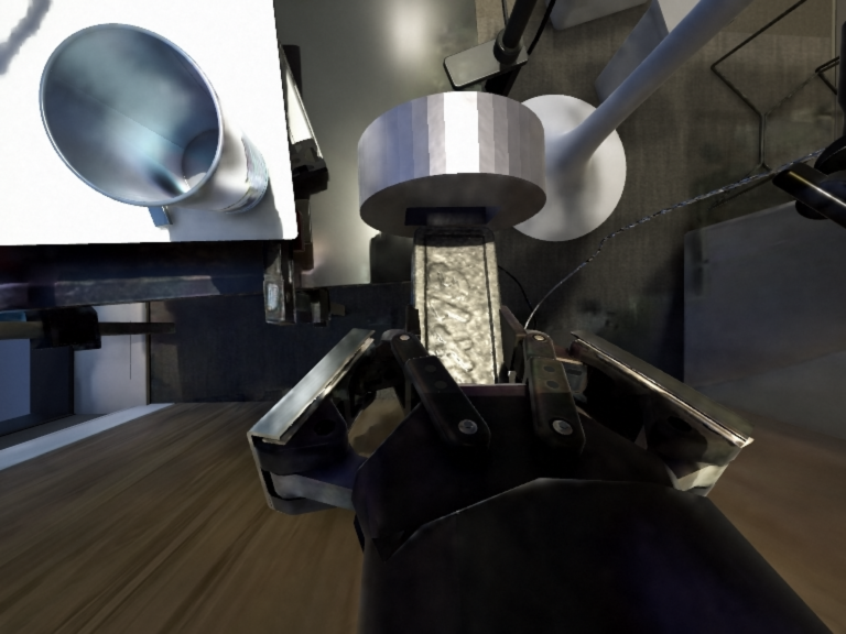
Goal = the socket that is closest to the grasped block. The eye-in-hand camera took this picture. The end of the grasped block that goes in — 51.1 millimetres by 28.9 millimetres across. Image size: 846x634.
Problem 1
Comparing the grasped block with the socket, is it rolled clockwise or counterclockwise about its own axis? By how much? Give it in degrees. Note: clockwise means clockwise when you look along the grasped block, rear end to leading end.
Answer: 0°

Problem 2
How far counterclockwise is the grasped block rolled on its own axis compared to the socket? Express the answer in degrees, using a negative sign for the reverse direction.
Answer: 0

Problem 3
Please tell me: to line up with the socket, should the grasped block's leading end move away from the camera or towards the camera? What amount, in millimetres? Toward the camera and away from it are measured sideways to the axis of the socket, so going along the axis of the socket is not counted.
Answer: 17 mm towards

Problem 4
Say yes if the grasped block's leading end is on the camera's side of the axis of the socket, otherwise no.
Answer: no

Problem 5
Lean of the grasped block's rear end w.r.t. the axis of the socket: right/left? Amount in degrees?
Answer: 1° right

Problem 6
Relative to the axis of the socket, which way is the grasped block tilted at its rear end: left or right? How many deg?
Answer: 1° right

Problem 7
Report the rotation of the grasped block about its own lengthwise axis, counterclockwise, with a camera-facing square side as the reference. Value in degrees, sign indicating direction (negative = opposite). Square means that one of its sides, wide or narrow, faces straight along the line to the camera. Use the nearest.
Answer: -10

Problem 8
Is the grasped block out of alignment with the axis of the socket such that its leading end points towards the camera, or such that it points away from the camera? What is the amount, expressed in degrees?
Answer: 19° away
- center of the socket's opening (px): (450, 216)
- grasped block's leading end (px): (450, 237)
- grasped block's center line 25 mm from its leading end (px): (452, 271)
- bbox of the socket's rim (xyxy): [404, 206, 503, 225]
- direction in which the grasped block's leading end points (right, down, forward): [-0.01, -0.95, 0.30]
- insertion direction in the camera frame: [-0.04, -1.00, -0.02]
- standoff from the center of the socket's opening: 8 mm
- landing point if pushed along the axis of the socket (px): (450, 225)
